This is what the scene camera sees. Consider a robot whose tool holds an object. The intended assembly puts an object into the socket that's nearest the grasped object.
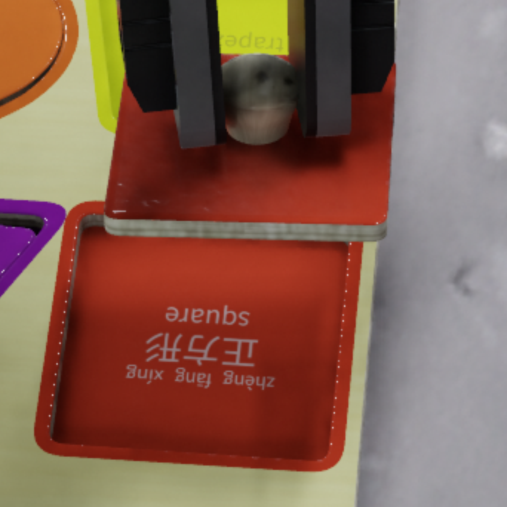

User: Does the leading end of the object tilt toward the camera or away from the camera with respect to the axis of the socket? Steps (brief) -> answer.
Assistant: If it were straight, the object would be seen about 36° from end-on
It's seen about 53° from end-on
Its back end leans 53 - 36 = 17° away from the camera, so its leading end points toward the camera
=> Toward
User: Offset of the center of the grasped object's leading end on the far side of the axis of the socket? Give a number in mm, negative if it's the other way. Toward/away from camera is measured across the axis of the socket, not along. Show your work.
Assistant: Leading end at (254, 153), socket at (201, 333)
Gap along the axis ≈ 36.6 mm
Pushed straight in, it lands at (259, 289)
Its miss has a component of 40.1 px away from the camera
Scale that way ≈ 5.22 px/mm
Offset = 40.1 / 5.22 = 7.7 mm
=> 7.7
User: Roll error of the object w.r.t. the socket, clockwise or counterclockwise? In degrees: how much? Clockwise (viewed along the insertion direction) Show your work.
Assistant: Across its leading end, its midline runs from (116, 150) to (392, 156)
Matched to the socket, that would run from (117, 147) to (392, 159)
So it's rolled about 2° counterclockwise
=> 2° counterclockwise
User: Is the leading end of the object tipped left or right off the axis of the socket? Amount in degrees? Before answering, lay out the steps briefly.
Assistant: Leading end at (254, 153)
10 mm back along its center line: (252, 99)
If it were straight, that would be at (252, 112)
The difference has a component of 1.4 px right
At about 6.75 px/mm, that's 1.4 / 6.75 = 0.2 mm
Its back end leans asin(0.2 / 10) = 1° that way, so its leading end points left
=> 1° left
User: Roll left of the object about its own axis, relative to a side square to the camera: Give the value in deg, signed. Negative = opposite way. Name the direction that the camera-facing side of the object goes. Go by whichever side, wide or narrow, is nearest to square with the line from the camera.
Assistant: 4
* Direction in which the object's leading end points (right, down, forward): [0.02, 0.72, 0.69]
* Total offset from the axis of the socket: 12.4 mm
